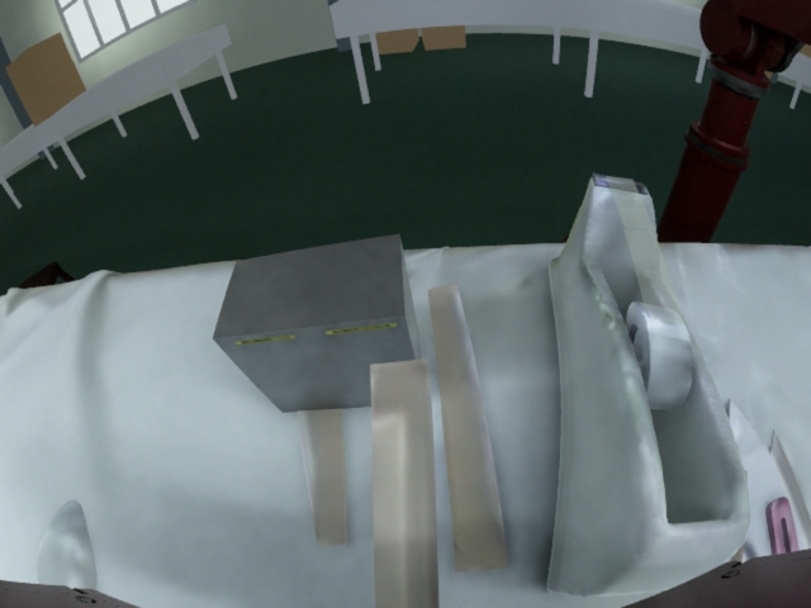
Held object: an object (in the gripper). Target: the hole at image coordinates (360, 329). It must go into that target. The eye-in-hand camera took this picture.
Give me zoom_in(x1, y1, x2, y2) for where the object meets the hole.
zoom_in(180, 230, 510, 560)
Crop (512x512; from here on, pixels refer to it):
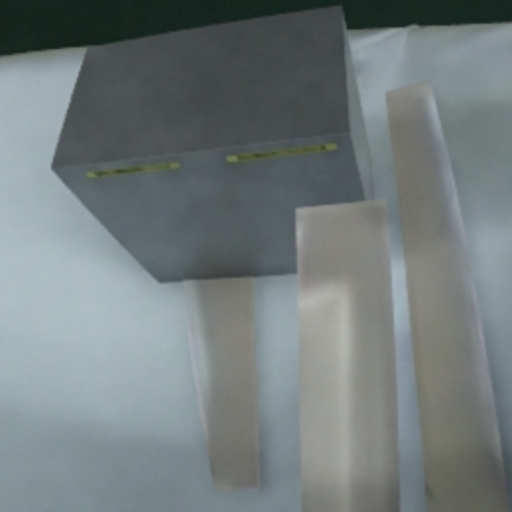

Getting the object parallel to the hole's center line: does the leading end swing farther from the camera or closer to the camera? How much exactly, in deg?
farther, 6°

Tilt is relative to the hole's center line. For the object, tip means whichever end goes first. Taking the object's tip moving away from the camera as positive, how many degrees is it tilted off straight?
-6°

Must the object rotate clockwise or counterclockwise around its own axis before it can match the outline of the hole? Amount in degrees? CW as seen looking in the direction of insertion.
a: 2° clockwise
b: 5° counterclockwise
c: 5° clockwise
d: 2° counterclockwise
b

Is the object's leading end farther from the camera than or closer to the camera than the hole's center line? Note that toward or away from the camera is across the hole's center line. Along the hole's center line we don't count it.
farther
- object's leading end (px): [340, 202]
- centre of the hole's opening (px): [280, 153]
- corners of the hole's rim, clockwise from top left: [235, 156], [325, 145], [326, 149], [238, 160]
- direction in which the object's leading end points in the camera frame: [-0.05, -0.84, 0.54]
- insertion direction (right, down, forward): [-0.05, -0.77, 0.63]
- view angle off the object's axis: 66°
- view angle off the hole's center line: 55°
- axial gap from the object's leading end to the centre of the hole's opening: 14.0 mm
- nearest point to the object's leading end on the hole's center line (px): [280, 195]
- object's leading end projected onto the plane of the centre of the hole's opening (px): [338, 160]
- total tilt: 6°
